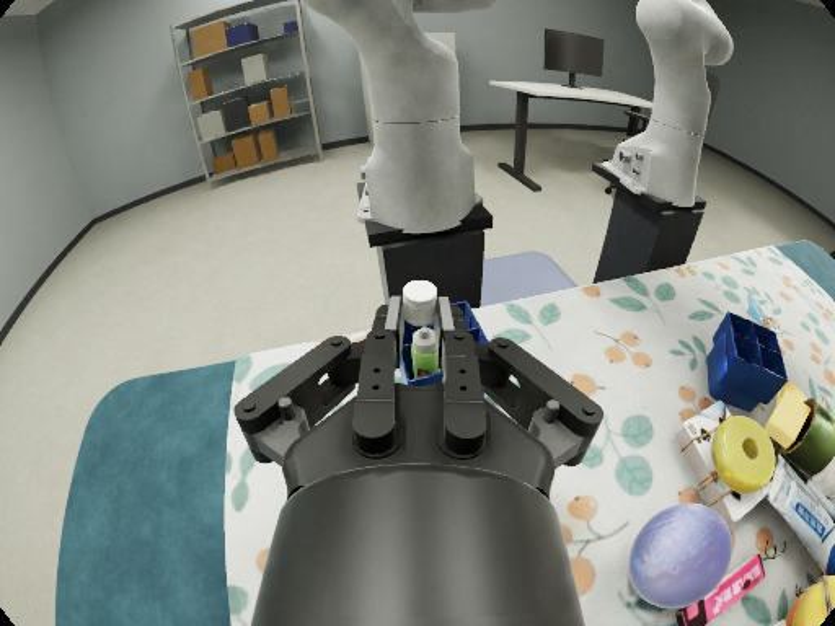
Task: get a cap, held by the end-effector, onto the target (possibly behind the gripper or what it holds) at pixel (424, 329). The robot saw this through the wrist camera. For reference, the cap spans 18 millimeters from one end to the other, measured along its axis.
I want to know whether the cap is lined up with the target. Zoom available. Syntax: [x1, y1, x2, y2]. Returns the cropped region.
[350, 250, 520, 420]
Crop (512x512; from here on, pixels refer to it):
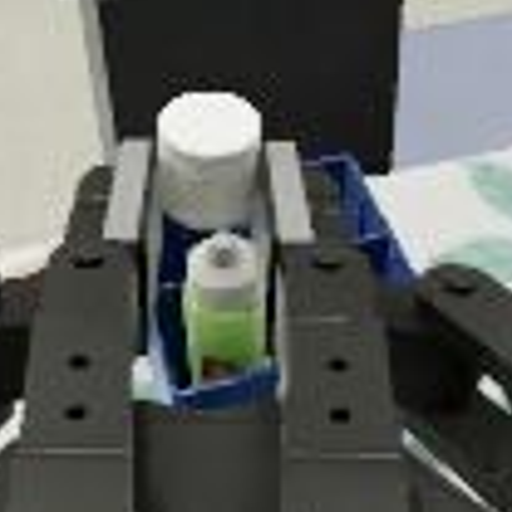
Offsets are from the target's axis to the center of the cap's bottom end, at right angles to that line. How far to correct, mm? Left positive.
-2 mm
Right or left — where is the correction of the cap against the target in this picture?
Right
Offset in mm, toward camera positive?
5 mm
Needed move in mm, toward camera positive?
-5 mm
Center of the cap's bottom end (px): (208, 197)
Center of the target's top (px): (222, 239)
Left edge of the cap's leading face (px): (159, 198)
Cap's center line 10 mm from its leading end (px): (209, 156)
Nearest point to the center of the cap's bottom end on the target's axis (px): (218, 179)
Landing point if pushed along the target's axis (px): (212, 257)
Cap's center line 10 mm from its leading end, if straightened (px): (205, 155)
